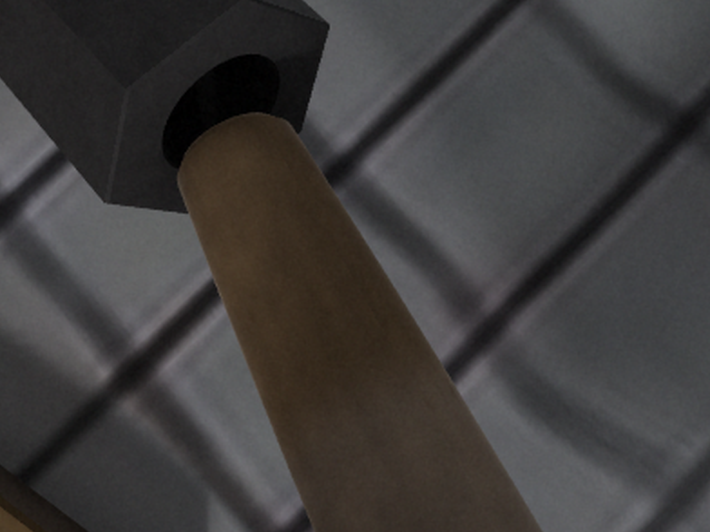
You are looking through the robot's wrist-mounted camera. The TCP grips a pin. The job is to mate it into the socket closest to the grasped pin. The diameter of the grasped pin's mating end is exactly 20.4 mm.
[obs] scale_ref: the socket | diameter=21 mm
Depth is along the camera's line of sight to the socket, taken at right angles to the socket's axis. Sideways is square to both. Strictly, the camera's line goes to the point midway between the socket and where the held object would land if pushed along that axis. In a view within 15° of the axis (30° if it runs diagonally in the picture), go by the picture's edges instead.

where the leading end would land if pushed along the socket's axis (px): (212, 124)
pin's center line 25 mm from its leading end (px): (301, 287)

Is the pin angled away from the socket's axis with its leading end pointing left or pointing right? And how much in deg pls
15° right

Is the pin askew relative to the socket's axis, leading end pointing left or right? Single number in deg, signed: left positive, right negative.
-15

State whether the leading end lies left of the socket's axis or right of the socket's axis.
left
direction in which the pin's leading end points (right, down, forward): [-0.43, -0.70, 0.57]

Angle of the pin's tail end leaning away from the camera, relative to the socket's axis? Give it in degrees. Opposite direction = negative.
+2

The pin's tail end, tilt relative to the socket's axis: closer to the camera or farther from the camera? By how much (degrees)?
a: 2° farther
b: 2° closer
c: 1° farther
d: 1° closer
a
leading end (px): (228, 140)
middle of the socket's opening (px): (222, 113)
